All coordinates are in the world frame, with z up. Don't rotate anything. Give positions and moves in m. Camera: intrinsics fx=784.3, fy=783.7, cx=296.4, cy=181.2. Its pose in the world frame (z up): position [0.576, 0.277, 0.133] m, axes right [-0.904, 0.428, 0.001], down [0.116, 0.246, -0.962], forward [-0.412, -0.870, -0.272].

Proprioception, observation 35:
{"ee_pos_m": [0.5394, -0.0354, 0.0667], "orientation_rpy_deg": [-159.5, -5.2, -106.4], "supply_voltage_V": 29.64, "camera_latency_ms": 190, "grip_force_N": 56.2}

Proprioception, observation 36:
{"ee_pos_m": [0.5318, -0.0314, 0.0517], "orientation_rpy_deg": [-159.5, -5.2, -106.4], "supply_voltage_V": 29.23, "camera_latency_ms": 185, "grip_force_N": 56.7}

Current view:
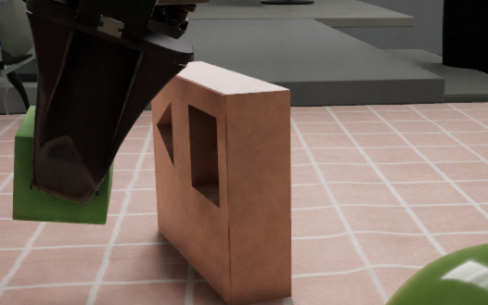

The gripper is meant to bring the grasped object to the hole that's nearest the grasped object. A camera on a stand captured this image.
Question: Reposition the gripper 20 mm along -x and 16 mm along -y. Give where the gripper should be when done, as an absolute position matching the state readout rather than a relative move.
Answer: [0.5118, -0.0474, 0.0517]
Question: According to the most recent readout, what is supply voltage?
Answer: 29.23 V
